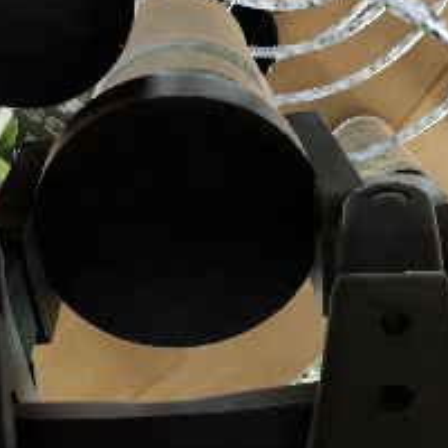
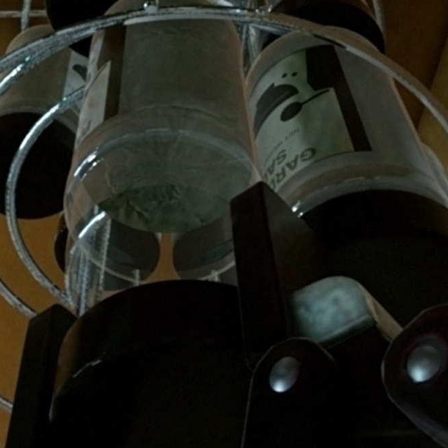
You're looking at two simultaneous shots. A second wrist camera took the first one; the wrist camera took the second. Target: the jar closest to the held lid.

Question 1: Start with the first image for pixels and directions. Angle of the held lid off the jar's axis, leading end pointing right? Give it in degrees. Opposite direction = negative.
-1
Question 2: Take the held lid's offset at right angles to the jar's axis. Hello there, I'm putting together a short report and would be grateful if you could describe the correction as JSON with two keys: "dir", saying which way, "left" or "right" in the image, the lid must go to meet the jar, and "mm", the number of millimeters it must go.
{"dir": "right", "mm": 1.7}
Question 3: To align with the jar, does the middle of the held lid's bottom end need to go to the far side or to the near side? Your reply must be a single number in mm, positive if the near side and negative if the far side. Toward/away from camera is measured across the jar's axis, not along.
-4.1
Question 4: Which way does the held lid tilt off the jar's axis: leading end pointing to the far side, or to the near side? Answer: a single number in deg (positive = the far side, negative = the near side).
0
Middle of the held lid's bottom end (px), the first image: (176, 199)
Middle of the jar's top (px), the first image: (183, 136)
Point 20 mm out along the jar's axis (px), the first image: (185, 175)
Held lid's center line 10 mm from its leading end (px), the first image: (178, 230)
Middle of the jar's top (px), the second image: (165, 215)
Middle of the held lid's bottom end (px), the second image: (186, 369)
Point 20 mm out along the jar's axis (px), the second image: (165, 284)
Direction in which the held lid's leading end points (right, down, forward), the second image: [0.01, -0.54, 0.84]
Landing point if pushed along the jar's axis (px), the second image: (182, 224)
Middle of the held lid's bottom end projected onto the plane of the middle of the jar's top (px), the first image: (174, 119)
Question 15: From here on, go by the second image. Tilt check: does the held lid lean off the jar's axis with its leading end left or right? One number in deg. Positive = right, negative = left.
+1
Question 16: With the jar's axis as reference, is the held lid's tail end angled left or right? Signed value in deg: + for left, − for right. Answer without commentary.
+1
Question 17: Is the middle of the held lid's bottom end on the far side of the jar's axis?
Yes
